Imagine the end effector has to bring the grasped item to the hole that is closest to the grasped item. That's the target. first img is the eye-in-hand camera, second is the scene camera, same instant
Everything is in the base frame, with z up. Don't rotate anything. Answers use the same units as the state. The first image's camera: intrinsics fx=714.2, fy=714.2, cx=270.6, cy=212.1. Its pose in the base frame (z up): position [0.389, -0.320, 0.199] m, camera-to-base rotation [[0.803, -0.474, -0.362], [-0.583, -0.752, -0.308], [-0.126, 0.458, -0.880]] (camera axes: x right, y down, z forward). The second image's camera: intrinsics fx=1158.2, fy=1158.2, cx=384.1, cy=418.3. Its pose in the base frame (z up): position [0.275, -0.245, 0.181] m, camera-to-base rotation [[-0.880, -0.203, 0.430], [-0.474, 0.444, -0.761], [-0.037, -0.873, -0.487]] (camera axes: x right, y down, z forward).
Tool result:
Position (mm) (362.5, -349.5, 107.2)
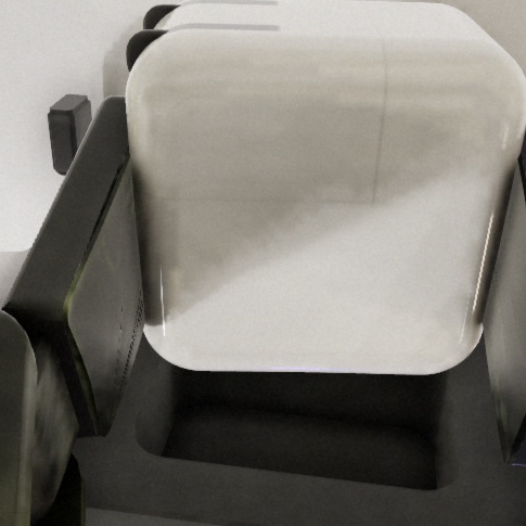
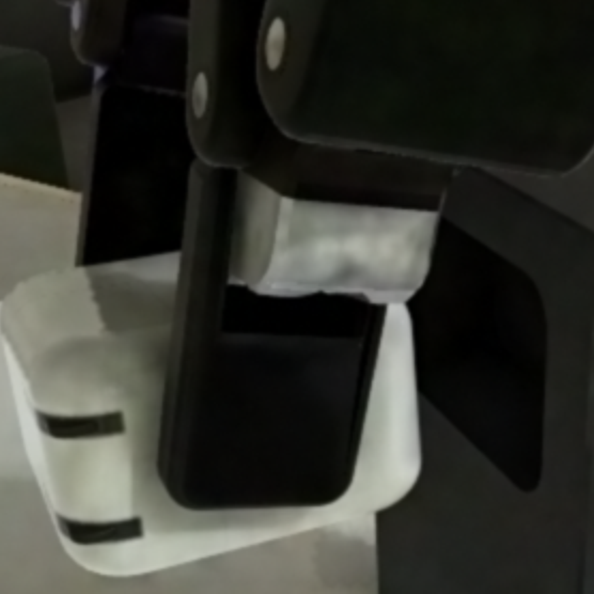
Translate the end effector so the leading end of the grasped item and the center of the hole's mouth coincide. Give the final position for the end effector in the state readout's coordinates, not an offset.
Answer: (354.0, -360.4, 107.4)

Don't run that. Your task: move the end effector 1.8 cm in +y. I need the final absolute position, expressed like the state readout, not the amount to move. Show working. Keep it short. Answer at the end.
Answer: Now at (362.5, -349.5, 107.2)
Move by (0.0, 18.0, 0.0)
x: 362.5 + 0.0 = 362.5
y: -349.5 + 18.0 = -331.5
z: 107.2 + 0.0 = 107.2
Answer: (362.5, -331.5, 107.2)
